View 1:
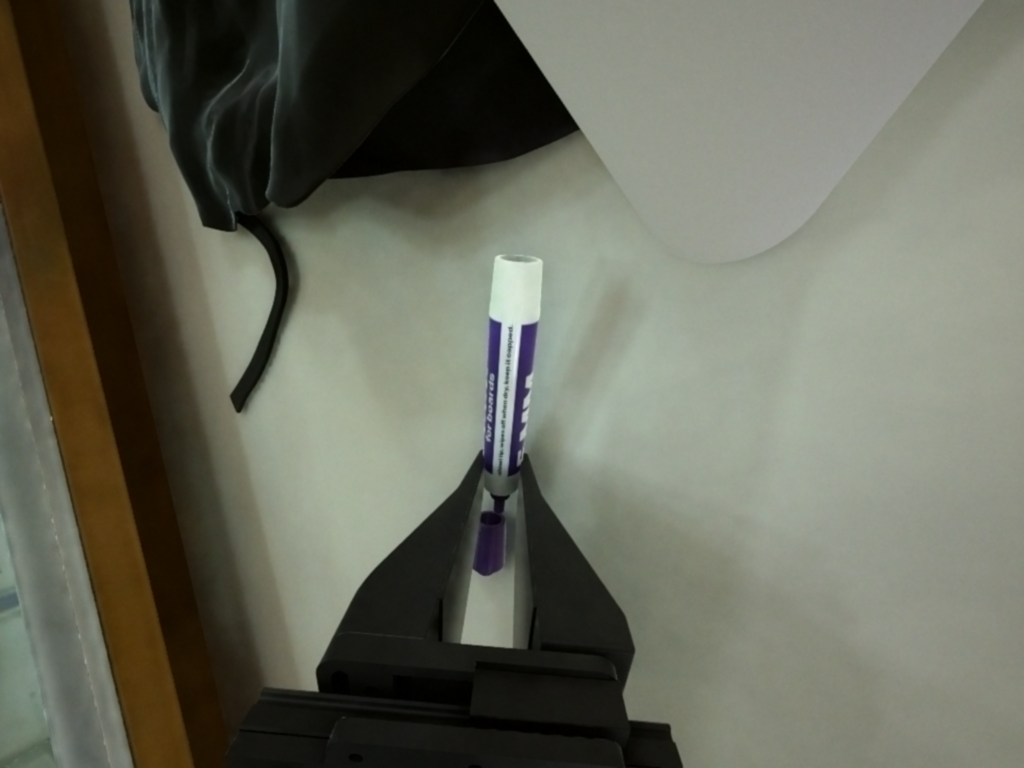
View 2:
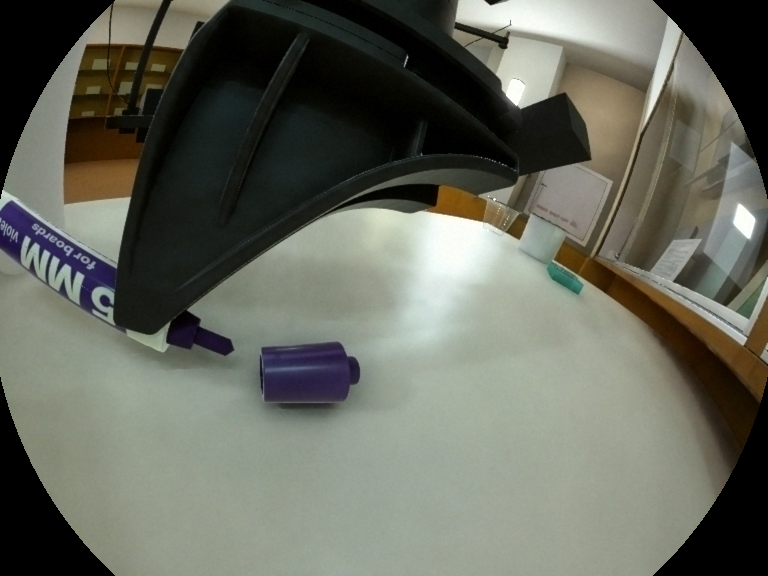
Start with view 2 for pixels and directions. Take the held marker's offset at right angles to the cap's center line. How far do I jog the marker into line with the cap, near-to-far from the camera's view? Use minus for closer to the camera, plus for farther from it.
-2 mm
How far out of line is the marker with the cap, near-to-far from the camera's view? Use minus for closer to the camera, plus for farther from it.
+2 mm
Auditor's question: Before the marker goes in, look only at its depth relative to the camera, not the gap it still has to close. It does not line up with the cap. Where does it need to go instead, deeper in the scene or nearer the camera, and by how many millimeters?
Nearer the camera, 2 mm
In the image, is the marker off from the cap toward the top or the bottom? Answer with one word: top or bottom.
top
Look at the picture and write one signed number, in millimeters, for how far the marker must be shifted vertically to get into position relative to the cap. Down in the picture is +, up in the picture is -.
+7 mm
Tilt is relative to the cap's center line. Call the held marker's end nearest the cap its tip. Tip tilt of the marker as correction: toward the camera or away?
As correction, the tip should be tilted 7° toward the camera.
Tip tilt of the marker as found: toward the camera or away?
As found, the tip is tilted 7° away from the camera.
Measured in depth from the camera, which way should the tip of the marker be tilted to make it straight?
Toward the camera
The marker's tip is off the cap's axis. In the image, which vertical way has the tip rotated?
Down
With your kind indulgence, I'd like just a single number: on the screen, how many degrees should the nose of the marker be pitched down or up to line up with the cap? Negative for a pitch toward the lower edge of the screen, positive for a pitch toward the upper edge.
+18°
